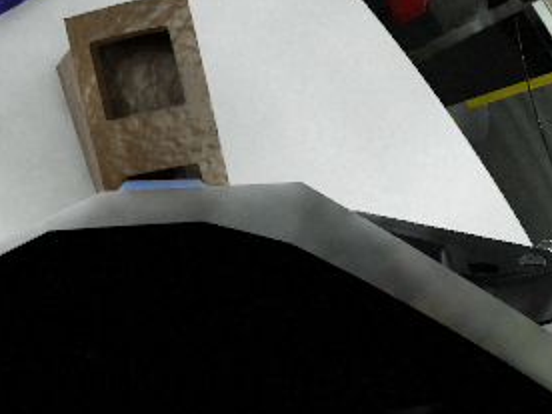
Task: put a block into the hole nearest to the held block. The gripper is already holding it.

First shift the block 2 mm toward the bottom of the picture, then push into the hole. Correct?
No. Swing the block's tail end 5 degrees to the left and 5 degrees toward the bottom of the picture, pivoting on its leading end. Turn it 10 degrees anticlockwise, as seen from its tail end. Then make that move, and guide it straight in.
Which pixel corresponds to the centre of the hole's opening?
(168, 208)
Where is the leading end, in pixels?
(164, 219)
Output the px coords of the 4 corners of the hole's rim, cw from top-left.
(120, 178), (199, 160), (216, 239), (139, 254)
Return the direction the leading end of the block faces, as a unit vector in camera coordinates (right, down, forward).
[-0.03, -0.10, 0.99]
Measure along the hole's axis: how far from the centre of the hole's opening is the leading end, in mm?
Can't tell exactly from nearly end-on: roughly 22 to 46 mm. A look from the side would settle it.
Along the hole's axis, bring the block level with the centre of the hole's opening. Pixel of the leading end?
(169, 205)
